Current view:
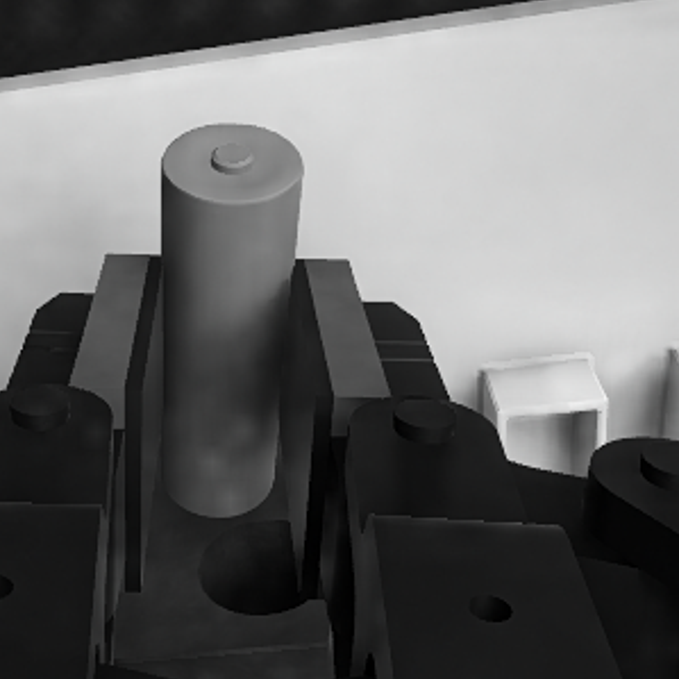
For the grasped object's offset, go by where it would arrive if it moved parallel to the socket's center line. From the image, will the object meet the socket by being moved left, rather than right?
No
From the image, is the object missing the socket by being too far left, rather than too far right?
Yes
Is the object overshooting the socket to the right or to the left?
left
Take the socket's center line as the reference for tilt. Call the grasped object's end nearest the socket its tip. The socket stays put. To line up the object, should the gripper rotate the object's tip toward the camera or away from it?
Rotate the tip 10° toward the camera.
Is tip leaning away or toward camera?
away
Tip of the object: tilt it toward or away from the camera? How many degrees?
Toward, 10°
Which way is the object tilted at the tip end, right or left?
Left
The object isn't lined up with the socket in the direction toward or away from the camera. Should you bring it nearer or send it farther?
Nearer
